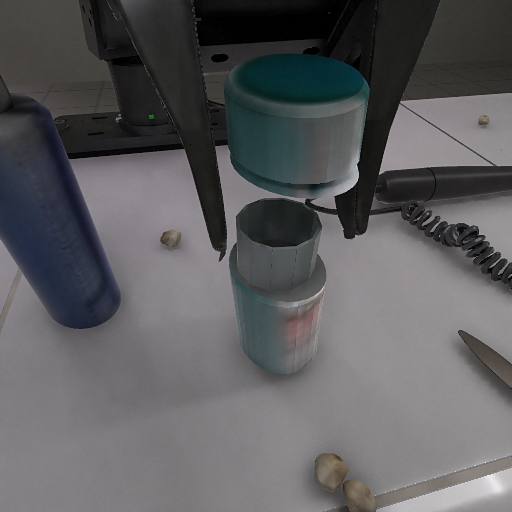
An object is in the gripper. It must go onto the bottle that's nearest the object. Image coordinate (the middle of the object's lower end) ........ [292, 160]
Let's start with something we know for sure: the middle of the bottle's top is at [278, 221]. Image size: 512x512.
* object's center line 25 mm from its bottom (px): [301, 69]
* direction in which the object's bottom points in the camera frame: [-0.01, 0.73, 0.69]
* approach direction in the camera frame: [-0.01, 0.73, 0.68]
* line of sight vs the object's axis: 63°
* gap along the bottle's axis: 24.6 mm
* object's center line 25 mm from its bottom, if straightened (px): [301, 69]
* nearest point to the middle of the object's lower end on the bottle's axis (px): [282, 157]
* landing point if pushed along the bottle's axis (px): [286, 224]

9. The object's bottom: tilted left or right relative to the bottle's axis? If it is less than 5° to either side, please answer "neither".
neither

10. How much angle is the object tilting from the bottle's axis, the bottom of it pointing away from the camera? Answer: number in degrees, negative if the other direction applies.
1
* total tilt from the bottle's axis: 1°
